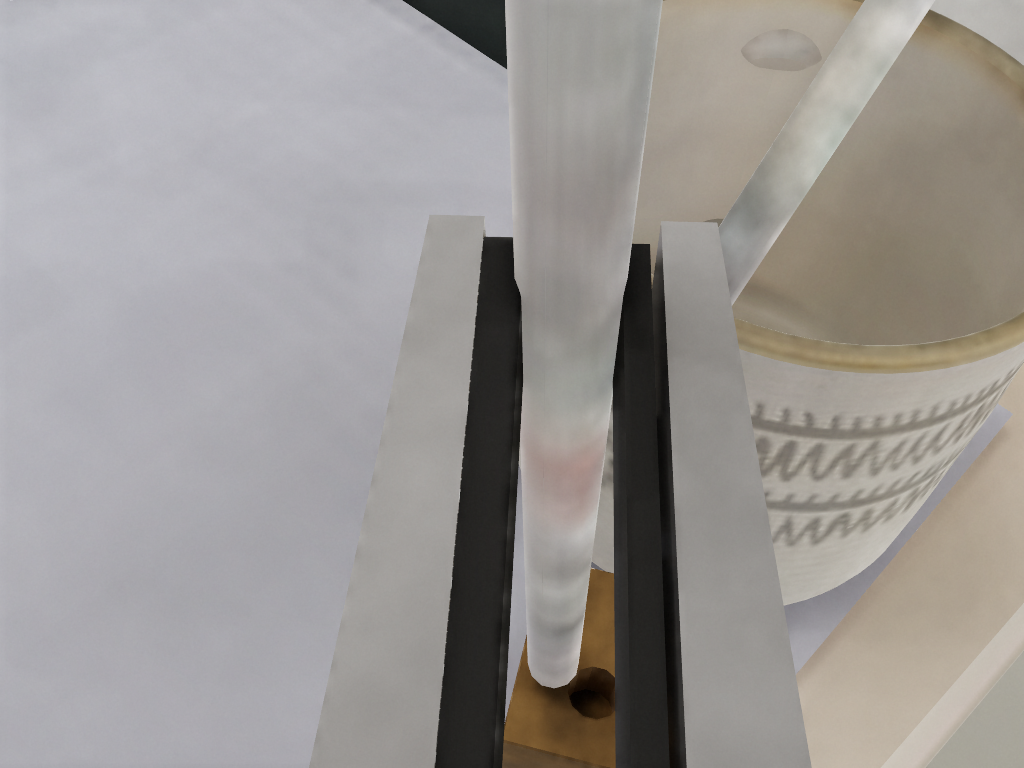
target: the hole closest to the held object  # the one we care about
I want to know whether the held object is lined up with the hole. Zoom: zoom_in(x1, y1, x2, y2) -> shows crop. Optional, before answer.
zoom_in(420, 518, 670, 768)
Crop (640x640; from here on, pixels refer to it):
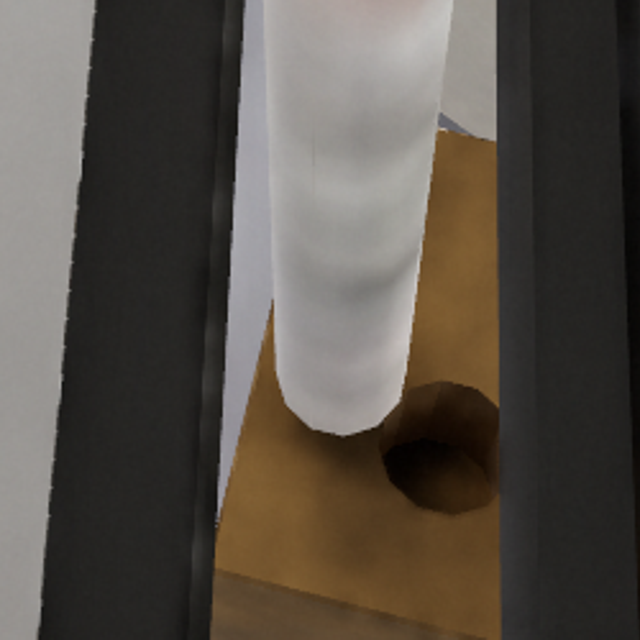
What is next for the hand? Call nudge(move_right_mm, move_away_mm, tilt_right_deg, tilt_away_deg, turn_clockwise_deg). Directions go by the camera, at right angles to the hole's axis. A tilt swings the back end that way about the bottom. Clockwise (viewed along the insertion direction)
nudge(7.5, -0.7, 2, 9, 0)
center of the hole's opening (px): (447, 446)
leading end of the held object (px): (341, 376)
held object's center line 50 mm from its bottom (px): (353, 98)
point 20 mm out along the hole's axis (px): (490, 318)
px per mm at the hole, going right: 16.2
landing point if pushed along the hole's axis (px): (335, 399)
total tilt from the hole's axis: 9°
